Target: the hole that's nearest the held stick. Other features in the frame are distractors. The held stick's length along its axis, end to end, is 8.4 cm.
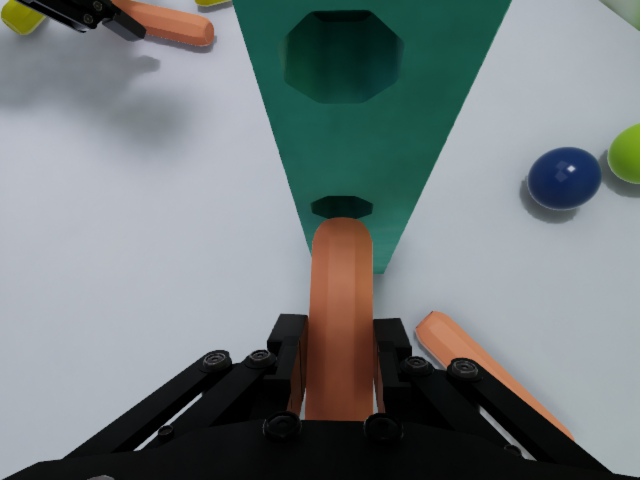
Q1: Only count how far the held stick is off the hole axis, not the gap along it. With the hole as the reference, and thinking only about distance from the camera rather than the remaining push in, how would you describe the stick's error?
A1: Further from the camera than the target
